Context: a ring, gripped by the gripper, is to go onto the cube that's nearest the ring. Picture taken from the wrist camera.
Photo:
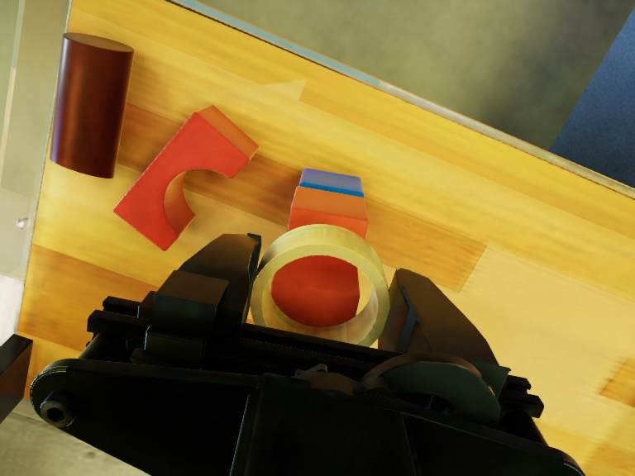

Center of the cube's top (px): [309, 326]
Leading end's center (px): [320, 283]
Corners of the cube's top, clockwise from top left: [271, 281], [361, 295], [345, 368], [261, 355]
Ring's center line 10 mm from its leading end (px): [320, 299]

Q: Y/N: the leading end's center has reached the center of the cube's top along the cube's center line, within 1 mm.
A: Yes
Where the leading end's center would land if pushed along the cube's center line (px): [320, 282]

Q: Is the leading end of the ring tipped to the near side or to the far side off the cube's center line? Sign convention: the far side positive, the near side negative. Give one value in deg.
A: -1

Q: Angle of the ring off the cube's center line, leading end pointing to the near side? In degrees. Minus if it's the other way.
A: 1

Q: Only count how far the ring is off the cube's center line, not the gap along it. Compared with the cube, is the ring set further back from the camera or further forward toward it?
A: Further forward

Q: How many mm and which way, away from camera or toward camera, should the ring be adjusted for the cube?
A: 17.0 mm away from the camera.

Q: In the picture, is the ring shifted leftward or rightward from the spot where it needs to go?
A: It's shifted rightward.

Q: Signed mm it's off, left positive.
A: -2.7 mm
